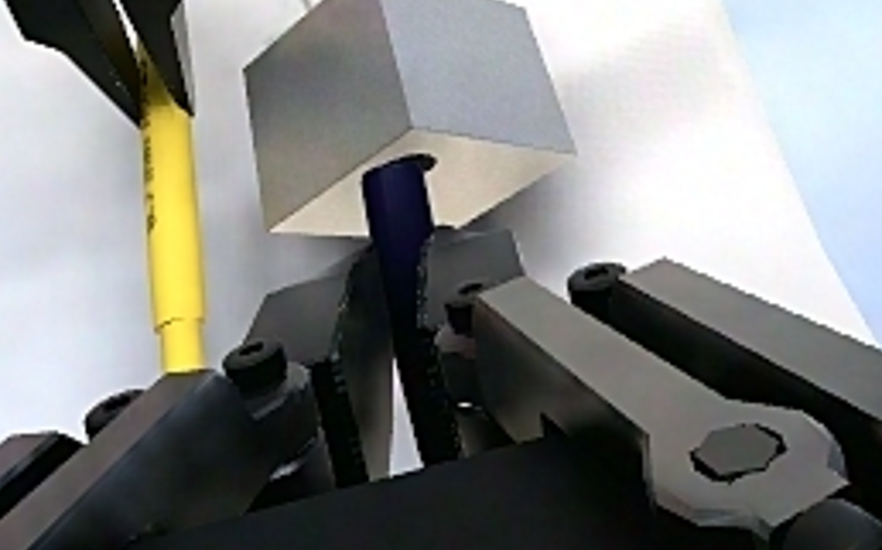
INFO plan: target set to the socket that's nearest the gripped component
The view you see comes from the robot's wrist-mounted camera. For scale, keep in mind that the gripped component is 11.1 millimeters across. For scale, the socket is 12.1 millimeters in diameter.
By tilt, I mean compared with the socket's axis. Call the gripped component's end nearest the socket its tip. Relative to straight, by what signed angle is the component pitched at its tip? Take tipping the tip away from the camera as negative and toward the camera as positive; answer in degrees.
+8°
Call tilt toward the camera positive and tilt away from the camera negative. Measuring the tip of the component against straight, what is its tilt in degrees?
+8°
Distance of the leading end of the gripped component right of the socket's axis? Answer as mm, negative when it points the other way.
-2.7
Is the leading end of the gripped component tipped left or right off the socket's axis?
right
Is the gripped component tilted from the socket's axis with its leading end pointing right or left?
right
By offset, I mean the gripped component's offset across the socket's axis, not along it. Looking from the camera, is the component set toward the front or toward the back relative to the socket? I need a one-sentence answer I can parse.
It is set toward the front.
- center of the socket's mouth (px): (405, 168)
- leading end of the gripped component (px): (390, 170)
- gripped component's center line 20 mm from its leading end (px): (412, 291)
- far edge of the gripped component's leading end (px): (392, 177)
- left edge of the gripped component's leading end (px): (359, 177)
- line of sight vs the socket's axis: 69°
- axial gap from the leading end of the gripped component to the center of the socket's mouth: 4.0 mm
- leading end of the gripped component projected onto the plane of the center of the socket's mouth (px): (385, 149)
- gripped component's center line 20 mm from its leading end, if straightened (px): (417, 286)
